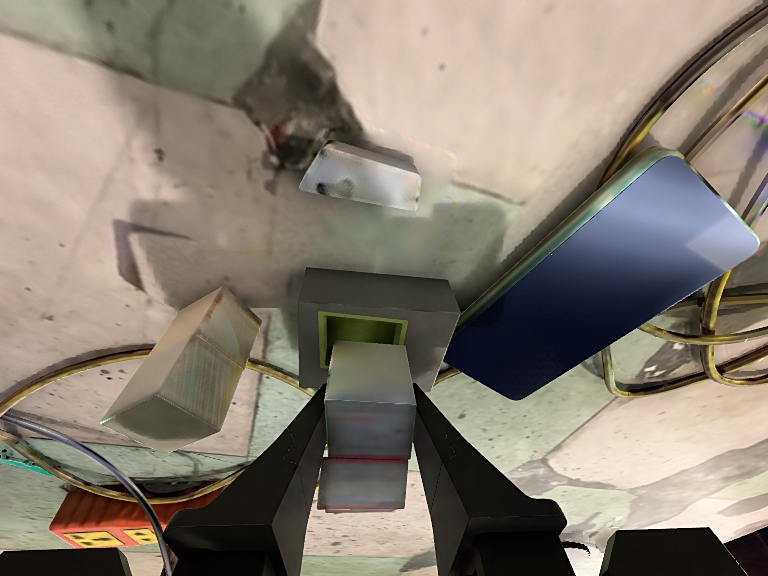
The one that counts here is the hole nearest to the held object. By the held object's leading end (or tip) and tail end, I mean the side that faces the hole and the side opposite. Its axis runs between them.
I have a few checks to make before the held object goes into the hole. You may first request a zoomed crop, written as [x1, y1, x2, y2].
[250, 310, 450, 510]
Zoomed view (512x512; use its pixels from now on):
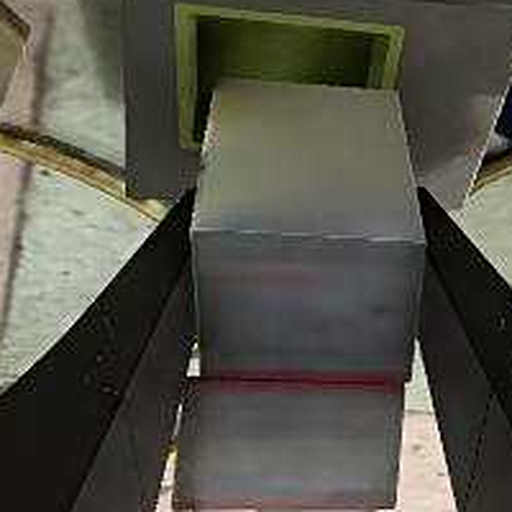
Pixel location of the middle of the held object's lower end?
(305, 147)
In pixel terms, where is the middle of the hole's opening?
(285, 87)
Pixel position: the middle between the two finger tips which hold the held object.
(313, 198)
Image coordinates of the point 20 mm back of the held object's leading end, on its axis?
(305, 215)
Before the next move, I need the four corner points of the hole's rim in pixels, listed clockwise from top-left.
(188, 14), (397, 28), (367, 150), (182, 141)
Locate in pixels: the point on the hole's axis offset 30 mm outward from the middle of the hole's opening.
(286, 203)
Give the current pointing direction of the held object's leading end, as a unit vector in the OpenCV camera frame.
[-0.04, -0.41, 0.91]
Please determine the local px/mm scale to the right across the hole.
4.6
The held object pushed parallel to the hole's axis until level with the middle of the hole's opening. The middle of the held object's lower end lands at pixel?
(304, 107)
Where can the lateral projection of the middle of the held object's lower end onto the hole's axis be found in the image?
(285, 127)
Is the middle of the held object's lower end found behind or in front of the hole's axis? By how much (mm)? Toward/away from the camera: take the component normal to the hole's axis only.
7 mm behind
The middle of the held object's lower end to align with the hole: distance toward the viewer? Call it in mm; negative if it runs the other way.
7
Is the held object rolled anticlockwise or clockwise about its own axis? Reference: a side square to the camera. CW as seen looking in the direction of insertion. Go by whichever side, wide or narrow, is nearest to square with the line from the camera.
clockwise
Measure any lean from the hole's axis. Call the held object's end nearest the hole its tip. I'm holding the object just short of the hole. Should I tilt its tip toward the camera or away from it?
Toward the camera.
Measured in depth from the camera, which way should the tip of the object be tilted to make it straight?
Toward the camera
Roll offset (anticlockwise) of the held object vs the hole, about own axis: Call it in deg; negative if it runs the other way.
3
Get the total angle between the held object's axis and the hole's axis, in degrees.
12
